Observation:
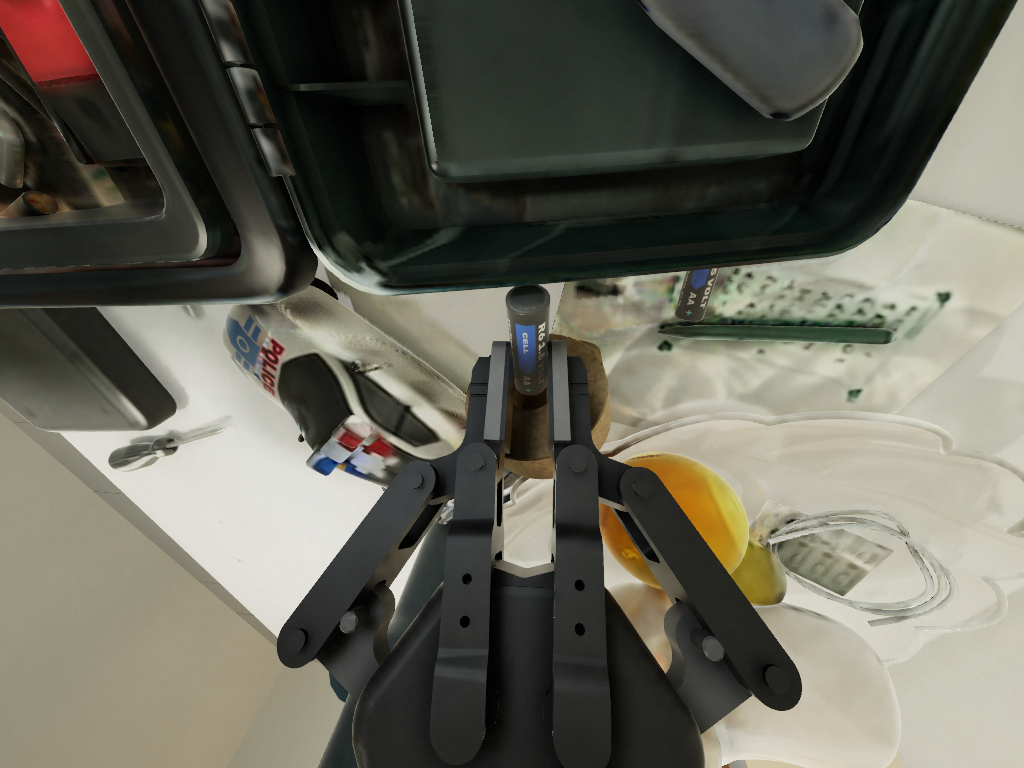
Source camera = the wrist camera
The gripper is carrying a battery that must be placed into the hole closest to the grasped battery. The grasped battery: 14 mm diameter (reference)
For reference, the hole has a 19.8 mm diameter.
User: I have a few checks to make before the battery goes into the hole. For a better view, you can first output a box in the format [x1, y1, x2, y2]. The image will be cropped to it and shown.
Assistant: [460, 270, 610, 420]
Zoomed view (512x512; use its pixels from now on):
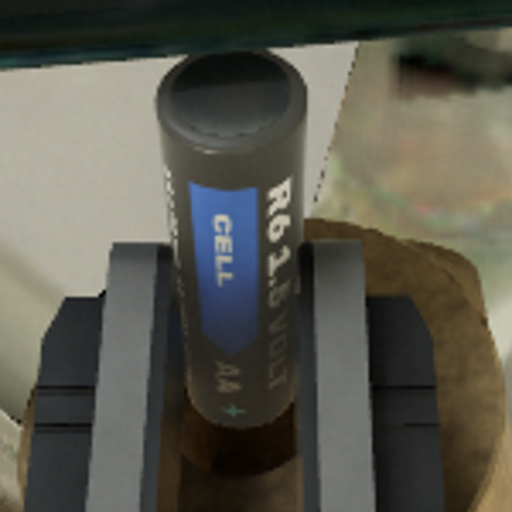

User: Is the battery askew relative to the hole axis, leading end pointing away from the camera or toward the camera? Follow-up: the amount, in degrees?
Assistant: 5 degrees away

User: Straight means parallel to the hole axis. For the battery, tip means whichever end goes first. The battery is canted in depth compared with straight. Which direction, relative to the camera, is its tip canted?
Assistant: Away from the camera

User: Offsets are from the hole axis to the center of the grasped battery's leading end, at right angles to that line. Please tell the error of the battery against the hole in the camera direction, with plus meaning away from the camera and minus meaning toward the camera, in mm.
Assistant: +2.2 mm

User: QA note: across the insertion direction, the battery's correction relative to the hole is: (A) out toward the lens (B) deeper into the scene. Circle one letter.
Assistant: A

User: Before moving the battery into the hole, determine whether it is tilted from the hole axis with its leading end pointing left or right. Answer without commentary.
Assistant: Left
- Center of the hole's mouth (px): (246, 408)
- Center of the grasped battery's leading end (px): (241, 387)
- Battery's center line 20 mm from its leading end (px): (238, 291)
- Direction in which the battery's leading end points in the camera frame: [0.07, 0.54, 0.84]
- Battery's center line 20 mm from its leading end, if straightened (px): (197, 294)
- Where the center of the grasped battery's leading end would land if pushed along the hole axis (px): (244, 393)
